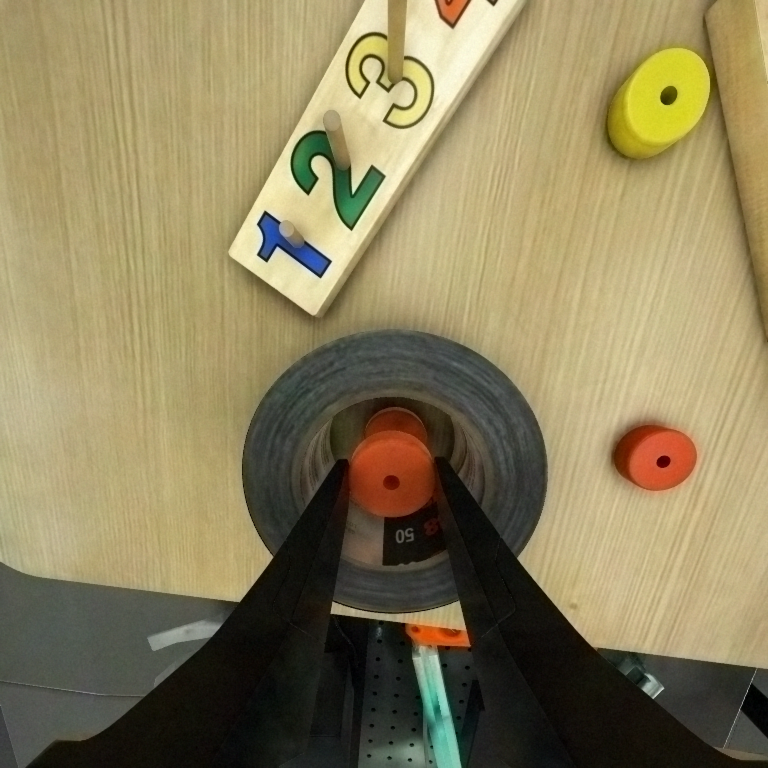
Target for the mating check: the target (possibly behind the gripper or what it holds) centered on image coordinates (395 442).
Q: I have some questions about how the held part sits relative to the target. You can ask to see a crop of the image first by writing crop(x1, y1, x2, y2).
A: crop(290, 380, 440, 530)
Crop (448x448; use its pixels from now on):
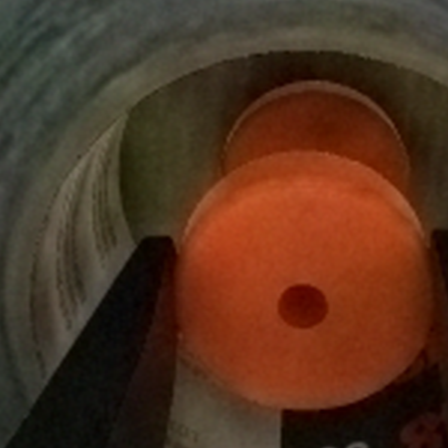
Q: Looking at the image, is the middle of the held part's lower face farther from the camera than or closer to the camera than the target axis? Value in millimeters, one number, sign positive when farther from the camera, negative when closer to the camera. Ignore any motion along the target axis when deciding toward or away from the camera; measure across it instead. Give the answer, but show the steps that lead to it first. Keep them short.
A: Leading end at (303, 260), target at (314, 186)
Gap along the axis ≈ 27.8 mm
Pushed straight on, it lands at (303, 185)
Its miss has a component of 1.1 px closer to the camera
Scale that way ≈ 4.95 px/mm
Offset = 1.1 / 4.95 = 0.2 mm
Answer: -0.2
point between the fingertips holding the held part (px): (292, 252)
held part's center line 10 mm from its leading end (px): (303, 301)
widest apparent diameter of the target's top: 193 px
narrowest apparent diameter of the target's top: 181 px
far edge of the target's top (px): (316, 276)
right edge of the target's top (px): (412, 185)
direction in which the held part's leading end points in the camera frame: [0.03, -0.22, 0.98]
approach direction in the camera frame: [0.03, -0.16, 0.99]
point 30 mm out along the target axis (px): (317, 269)
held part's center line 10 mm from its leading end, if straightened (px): (303, 298)
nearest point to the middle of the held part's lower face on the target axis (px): (317, 262)
